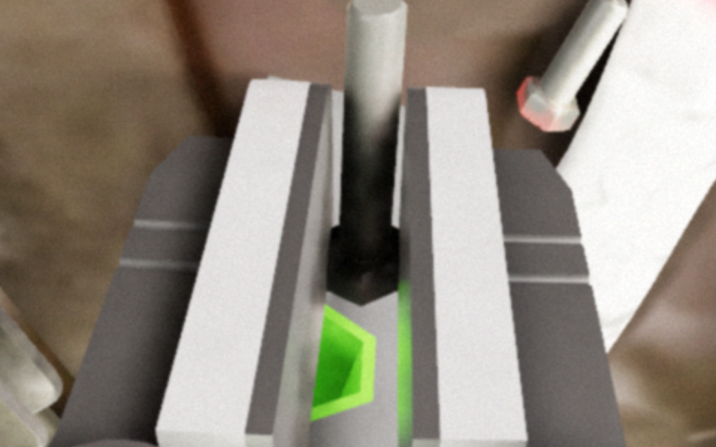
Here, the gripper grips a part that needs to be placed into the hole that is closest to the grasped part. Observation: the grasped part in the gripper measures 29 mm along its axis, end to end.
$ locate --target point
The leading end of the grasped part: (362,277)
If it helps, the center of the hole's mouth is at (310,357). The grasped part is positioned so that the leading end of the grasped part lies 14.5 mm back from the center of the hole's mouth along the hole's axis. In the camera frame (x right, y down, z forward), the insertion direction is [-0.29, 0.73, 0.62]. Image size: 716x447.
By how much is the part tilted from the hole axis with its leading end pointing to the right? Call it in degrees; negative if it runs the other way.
+14

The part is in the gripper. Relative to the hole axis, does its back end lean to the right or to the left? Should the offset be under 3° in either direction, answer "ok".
left

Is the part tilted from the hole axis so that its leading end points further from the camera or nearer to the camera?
nearer

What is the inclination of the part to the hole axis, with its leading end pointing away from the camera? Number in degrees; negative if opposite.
-5
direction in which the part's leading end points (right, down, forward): [-0.07, 0.84, 0.55]
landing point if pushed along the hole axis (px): (330,361)
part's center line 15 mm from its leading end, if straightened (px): (403,170)
